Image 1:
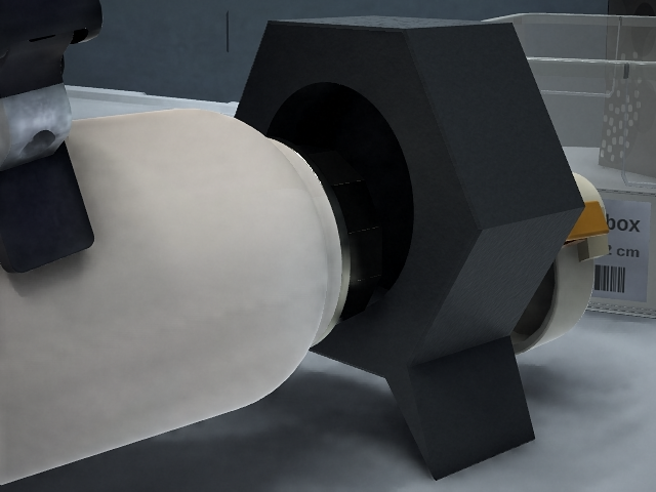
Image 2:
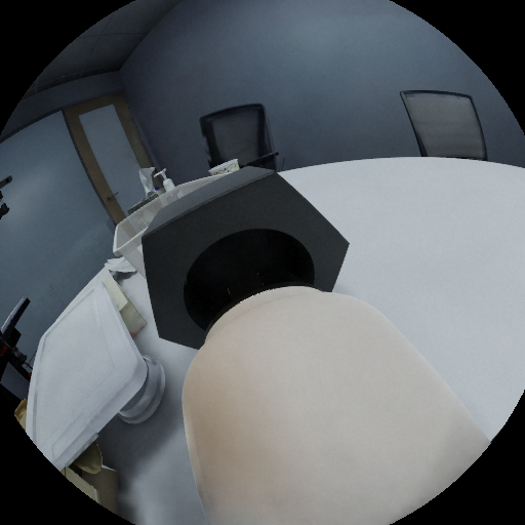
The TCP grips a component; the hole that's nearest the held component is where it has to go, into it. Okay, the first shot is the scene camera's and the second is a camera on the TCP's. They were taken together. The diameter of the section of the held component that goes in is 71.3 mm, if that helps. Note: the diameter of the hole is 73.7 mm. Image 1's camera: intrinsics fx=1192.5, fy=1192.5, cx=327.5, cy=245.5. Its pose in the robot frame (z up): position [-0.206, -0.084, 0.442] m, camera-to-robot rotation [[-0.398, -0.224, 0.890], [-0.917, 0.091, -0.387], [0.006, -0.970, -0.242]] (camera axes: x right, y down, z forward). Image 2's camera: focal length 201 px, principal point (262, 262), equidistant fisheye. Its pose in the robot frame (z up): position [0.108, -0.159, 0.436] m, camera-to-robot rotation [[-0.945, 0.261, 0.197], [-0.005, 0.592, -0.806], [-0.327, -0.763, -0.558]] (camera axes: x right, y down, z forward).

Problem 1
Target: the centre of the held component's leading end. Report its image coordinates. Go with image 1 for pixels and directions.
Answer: (319, 234)
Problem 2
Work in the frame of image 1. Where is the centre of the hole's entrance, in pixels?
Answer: (331, 197)
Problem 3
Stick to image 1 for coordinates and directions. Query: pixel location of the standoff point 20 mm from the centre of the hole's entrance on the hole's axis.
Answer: (283, 206)
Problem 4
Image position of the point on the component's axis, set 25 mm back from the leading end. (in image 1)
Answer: (259, 247)
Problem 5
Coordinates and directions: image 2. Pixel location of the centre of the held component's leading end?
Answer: (261, 313)
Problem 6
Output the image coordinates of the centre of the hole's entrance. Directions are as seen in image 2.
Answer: (253, 294)
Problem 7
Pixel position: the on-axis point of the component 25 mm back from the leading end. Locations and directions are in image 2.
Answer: (277, 348)
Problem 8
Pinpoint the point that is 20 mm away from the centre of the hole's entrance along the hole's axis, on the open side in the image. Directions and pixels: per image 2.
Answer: (264, 320)
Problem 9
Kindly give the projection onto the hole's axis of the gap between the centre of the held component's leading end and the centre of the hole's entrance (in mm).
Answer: 4.1
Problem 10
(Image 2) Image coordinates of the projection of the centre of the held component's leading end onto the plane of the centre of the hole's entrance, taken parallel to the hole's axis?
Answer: (259, 308)
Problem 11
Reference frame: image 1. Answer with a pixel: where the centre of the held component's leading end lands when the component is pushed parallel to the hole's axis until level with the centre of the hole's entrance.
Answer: (329, 232)
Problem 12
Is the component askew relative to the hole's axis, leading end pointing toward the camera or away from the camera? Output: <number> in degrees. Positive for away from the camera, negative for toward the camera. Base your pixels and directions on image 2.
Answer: 0
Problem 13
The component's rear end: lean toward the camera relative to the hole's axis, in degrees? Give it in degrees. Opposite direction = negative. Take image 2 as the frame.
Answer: 0
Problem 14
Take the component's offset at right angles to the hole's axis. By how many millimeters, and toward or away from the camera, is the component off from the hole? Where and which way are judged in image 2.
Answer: 11.8 mm away from the camera.
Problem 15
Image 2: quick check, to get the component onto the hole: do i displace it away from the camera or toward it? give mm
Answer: toward the camera, 11.8 mm
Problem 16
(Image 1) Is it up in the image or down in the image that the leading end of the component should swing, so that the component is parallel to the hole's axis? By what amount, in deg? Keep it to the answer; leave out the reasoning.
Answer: 0 deg
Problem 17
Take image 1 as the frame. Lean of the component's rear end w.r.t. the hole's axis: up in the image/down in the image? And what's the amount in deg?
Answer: 0 deg
